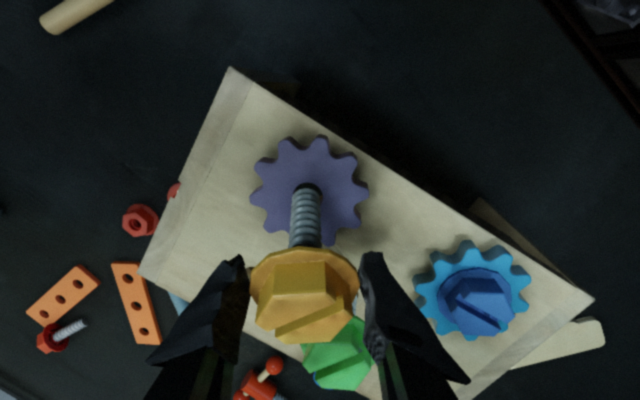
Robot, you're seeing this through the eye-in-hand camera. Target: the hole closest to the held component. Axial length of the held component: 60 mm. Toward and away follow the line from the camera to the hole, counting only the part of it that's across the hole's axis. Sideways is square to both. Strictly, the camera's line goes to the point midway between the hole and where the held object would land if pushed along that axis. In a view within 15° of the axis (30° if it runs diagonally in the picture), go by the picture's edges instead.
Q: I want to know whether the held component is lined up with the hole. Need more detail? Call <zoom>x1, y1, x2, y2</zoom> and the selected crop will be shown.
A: <zoom>250, 150, 370, 270</zoom>
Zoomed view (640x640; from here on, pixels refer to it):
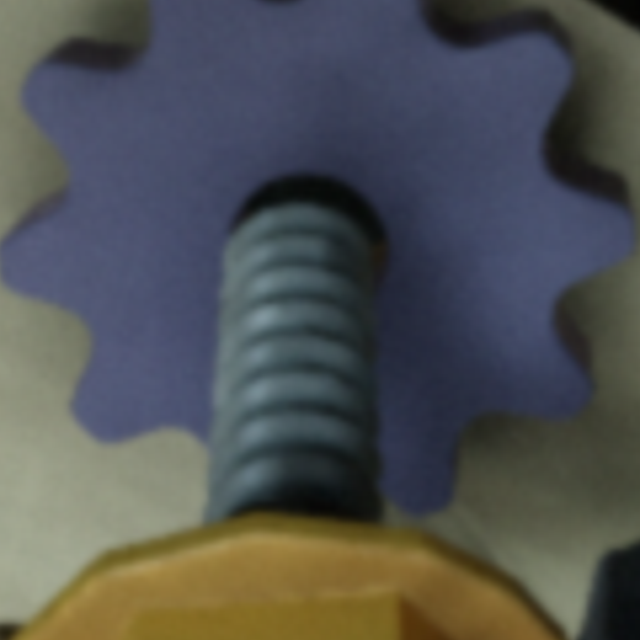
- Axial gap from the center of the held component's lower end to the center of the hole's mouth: 4.0 mm
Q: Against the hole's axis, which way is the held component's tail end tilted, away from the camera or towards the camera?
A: Away
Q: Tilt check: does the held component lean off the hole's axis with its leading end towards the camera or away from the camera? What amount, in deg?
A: 12° towards
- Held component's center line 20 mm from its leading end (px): (302, 414)
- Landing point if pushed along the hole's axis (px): (310, 232)
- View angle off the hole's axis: 22°
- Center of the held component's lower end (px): (304, 249)
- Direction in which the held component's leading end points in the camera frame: [-0.03, -0.60, 0.80]
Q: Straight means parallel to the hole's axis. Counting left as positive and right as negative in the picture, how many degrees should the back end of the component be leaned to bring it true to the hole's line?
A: 12°
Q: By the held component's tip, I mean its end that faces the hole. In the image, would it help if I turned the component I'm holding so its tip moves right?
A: Yes
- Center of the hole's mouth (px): (308, 250)
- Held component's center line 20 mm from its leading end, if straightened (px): (266, 348)
